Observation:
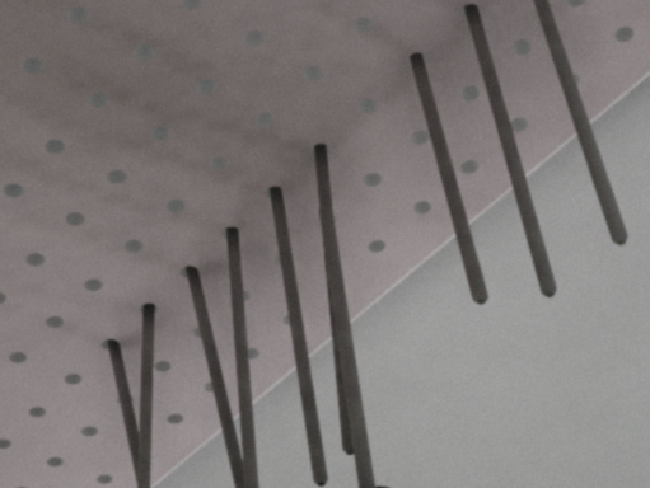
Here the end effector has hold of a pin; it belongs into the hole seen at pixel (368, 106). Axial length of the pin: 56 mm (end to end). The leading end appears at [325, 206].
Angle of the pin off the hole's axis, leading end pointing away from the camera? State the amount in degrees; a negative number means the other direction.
+3

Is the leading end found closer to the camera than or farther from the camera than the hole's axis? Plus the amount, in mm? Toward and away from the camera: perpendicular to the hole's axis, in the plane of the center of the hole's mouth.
Closer, 1.8 mm

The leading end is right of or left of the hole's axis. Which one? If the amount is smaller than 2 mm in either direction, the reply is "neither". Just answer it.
Left

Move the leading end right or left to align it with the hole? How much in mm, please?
Right, 7.5 mm

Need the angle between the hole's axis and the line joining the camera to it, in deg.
43°

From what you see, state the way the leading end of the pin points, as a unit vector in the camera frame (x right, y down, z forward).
[-0.15, -0.65, 0.75]

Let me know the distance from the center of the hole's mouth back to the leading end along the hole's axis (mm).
18.5 mm

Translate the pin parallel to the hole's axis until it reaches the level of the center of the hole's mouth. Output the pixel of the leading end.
[310, 105]

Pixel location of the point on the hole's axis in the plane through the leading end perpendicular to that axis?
[386, 206]

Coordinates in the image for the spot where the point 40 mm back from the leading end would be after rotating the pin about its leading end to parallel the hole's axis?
[364, 484]
